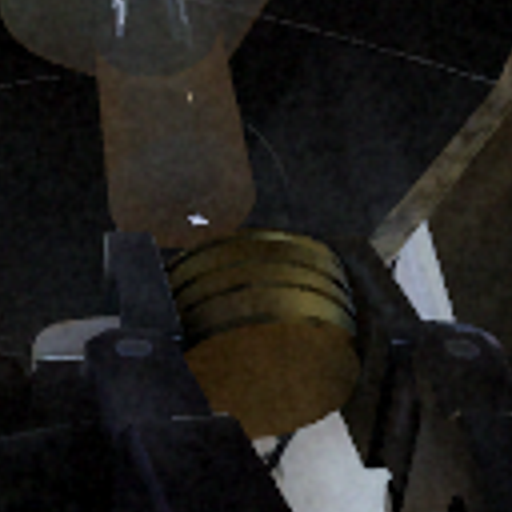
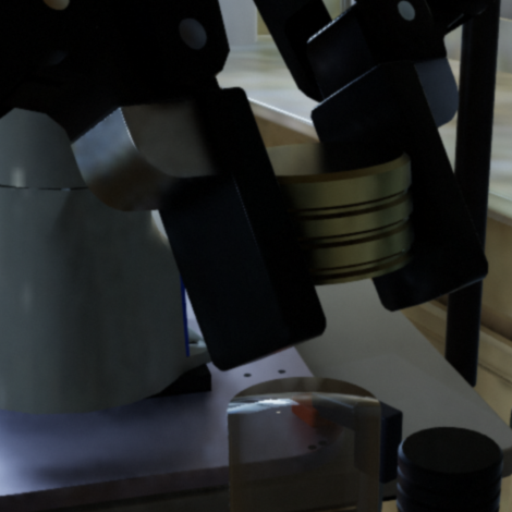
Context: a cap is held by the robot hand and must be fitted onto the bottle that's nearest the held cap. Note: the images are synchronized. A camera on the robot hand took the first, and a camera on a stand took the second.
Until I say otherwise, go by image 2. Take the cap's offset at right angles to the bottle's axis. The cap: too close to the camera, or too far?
Too far
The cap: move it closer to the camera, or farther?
Closer
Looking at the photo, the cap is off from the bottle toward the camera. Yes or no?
No
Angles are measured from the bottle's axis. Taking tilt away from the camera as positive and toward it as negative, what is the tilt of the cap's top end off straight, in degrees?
+3.1°
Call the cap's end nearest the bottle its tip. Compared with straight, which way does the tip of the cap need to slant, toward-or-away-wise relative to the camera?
Away from the camera
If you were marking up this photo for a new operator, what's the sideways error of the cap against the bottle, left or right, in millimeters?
Right, 2 mm
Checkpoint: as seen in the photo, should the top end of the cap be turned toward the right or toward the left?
right
